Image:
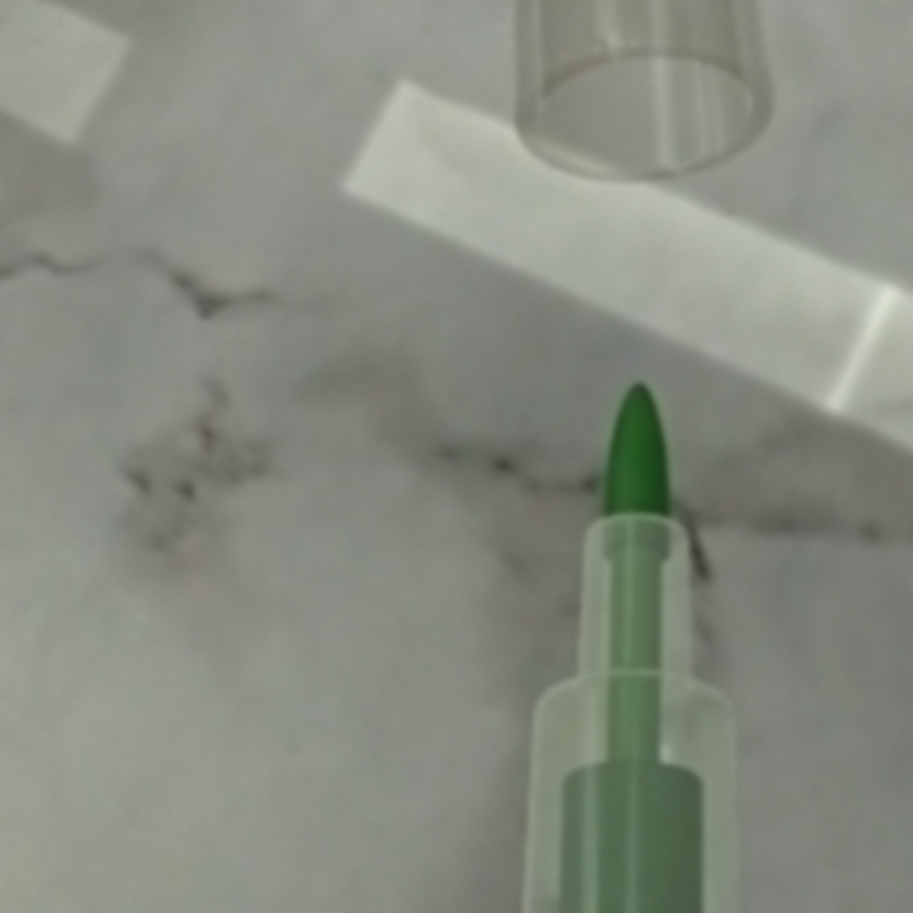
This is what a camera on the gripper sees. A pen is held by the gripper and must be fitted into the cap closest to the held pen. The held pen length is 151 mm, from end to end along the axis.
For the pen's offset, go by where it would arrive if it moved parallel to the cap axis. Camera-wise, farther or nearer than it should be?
Farther
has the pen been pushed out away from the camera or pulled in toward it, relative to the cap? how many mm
pushed out away from the camera, 7.0 mm
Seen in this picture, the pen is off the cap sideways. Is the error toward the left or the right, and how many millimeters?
Toward the left, 1.2 mm
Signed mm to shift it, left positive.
-1.2 mm
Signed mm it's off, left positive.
1.2 mm
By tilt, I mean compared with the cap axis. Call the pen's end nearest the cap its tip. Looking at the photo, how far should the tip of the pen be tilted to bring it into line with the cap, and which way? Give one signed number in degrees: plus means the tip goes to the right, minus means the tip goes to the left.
-5°
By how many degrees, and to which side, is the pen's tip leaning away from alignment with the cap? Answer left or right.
5 degrees, right
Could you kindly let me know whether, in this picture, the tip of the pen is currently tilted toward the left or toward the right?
The tip is tilted toward the right.
